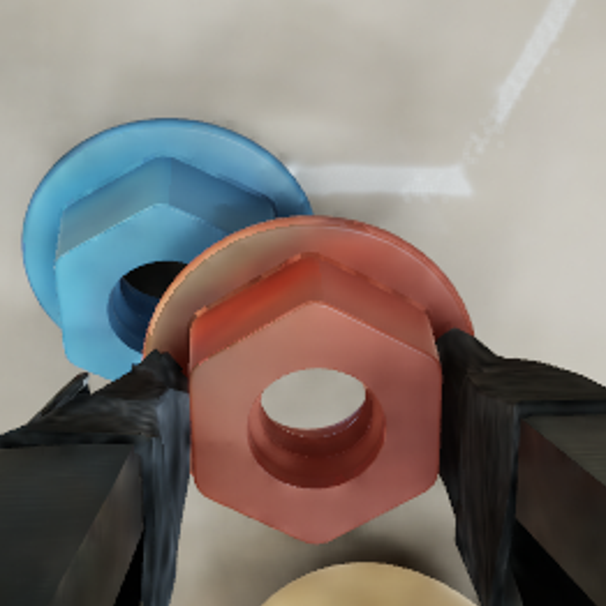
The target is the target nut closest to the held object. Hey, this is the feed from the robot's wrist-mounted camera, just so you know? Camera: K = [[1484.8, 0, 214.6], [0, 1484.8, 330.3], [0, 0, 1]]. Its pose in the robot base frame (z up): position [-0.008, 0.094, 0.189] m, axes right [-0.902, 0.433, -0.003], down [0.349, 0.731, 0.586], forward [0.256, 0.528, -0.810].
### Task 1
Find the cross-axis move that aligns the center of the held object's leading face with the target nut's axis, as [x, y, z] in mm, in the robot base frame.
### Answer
[13.6, -6.2, 0.0]

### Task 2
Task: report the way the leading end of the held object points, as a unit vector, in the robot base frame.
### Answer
[0.07, 0.16, -0.98]

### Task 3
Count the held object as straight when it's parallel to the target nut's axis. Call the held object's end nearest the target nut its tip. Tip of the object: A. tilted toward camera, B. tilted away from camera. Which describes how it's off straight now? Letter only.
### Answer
B

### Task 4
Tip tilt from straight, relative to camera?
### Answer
10° away from the camera.

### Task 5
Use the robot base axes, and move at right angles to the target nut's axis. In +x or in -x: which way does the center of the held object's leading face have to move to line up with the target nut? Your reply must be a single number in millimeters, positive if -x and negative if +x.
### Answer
-13.6

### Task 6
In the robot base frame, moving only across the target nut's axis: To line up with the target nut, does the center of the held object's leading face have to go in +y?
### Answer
no

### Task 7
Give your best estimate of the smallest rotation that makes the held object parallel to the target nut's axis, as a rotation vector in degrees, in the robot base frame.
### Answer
[-9, 4, 0]

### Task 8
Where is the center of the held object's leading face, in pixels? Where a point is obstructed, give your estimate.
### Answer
(308, 367)

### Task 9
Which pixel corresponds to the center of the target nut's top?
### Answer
(167, 311)

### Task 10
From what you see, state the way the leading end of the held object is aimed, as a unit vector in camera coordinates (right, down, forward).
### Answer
[0.00, -0.43, 0.90]

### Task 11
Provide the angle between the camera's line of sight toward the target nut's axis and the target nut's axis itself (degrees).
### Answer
35

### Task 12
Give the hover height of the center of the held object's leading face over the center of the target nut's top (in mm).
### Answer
10.3

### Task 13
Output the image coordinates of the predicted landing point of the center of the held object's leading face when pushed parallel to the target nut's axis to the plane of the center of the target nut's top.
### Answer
(304, 309)
